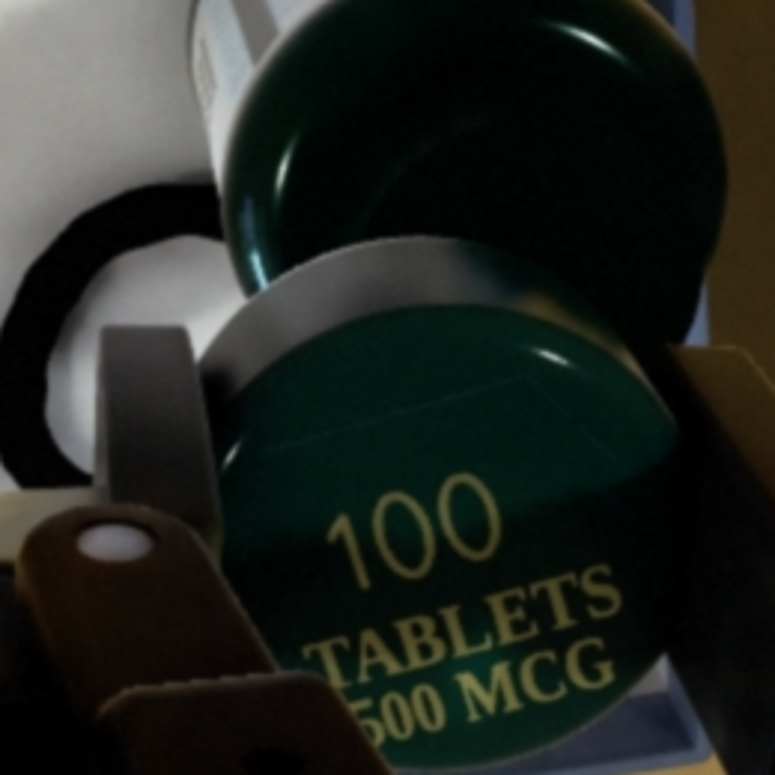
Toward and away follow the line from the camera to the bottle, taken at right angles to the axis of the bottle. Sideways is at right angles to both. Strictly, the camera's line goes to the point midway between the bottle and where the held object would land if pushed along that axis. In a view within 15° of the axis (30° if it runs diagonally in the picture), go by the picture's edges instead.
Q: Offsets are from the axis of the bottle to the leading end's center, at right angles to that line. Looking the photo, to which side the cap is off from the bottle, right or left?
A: Left
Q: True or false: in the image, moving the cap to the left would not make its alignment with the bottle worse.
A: False
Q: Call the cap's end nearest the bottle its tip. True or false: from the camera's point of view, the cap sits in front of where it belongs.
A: False
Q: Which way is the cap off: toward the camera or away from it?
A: Away from the camera, 2.8 mm.
